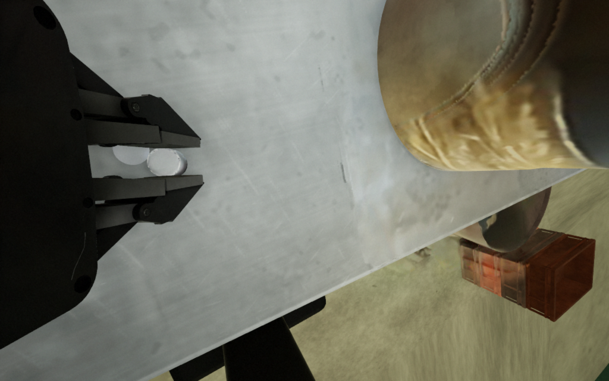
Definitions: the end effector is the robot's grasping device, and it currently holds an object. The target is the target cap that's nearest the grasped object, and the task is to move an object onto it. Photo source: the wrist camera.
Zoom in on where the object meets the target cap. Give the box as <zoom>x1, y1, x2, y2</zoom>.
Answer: <zoom>100, 110, 200, 210</zoom>
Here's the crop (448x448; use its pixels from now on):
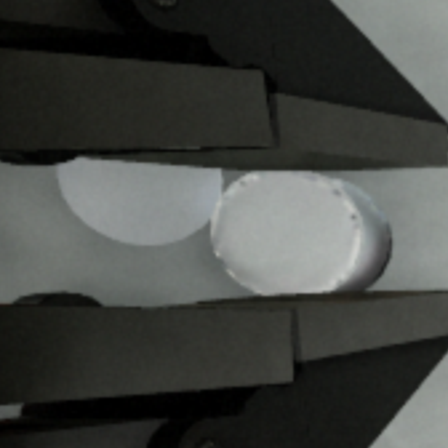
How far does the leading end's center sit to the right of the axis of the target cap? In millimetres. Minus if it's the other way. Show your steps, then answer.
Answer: Leading end at (290, 233), target cap at (322, 239)
Gap along the axis ≈ 6.1 mm
Pushed straight on, it lands at (296, 232)
Its miss has a component of 25.3 px to the left
Scale that way ≈ 7.48 px/mm
Offset = 25.3 / 7.48 = 3.4 mm
Answer: -3.4
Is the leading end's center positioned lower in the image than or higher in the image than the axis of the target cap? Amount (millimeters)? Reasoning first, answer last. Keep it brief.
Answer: Leading end at (290, 233), target cap at (322, 239)
Gap along the axis ≈ 6.1 mm
Pushed straight on, it lands at (296, 232)
Its miss has a component of 7.4 px toward the top of the picture
Scale that way ≈ 6.62 px/mm
Offset = 7.4 / 6.62 = 1.1 mm
Answer: Higher, 1.1 mm
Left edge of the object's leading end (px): (212, 234)
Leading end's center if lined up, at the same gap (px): (317, 240)
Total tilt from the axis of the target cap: 3°
